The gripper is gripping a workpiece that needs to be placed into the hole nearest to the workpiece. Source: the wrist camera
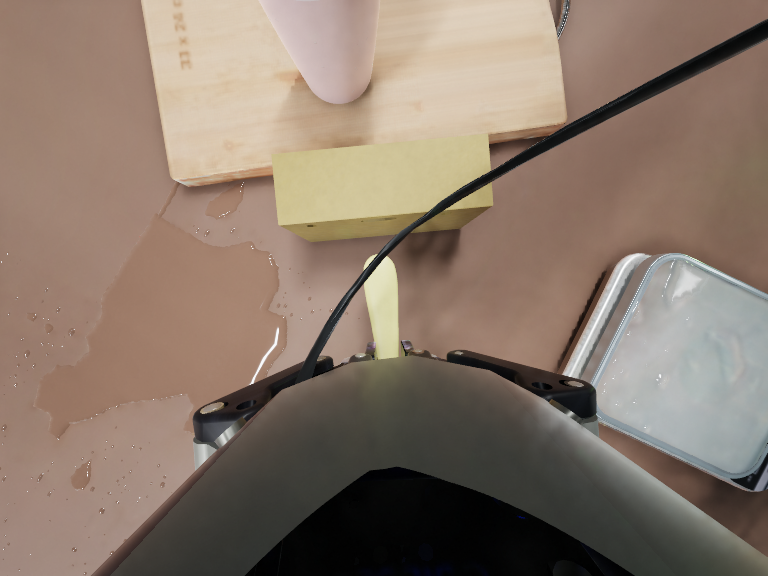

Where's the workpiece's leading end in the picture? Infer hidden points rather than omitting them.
(377, 254)

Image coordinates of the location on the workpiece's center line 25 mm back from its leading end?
(381, 290)

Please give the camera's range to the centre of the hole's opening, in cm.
16.6 cm

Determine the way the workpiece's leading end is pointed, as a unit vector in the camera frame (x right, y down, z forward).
[-0.09, -1.00, -0.01]

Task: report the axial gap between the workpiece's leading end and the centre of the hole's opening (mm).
22

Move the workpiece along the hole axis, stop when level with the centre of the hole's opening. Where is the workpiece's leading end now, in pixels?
(374, 221)

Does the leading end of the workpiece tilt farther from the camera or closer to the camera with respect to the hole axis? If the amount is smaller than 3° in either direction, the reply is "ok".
ok

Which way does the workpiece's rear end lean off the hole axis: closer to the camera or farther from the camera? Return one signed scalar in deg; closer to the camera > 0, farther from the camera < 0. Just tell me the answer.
1.2

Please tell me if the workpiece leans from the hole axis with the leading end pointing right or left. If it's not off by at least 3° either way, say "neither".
neither

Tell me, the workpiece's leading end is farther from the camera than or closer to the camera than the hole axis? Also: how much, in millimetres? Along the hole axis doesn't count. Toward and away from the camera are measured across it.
Can't tell exactly from this view: somewhere between 2 mm closer and 9 mm farther. I'd look again from closer, or from another side.
